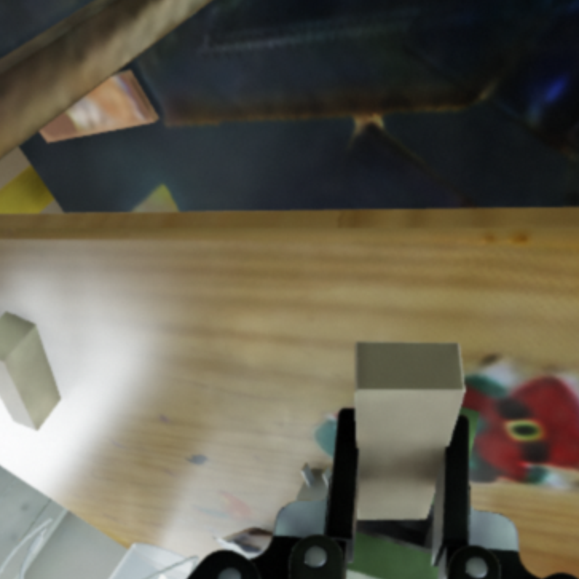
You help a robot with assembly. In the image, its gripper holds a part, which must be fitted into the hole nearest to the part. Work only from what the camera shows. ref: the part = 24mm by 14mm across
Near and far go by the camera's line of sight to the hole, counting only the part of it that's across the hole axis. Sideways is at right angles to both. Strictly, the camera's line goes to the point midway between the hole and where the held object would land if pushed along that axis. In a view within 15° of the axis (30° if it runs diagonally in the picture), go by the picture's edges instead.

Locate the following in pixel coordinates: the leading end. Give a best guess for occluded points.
(391, 501)
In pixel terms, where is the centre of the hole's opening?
(402, 519)
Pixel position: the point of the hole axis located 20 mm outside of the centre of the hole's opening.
(413, 497)
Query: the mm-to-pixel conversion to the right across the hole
2.7
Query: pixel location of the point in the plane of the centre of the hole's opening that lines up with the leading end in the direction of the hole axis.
(387, 511)
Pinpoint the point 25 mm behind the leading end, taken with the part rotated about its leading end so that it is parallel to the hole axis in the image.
(404, 469)
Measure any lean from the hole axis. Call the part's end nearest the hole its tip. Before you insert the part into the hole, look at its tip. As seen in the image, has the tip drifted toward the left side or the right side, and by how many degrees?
The right side, 6 degrees
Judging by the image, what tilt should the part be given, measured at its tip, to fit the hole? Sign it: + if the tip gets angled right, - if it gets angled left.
-6°
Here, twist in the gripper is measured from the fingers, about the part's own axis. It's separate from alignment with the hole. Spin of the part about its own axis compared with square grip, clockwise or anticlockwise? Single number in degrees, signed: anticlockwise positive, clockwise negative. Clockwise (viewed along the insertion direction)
+5
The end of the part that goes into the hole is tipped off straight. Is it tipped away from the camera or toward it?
away
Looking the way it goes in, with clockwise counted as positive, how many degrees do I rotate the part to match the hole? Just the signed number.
+17
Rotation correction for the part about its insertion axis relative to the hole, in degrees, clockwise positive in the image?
+17
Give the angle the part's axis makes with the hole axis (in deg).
6
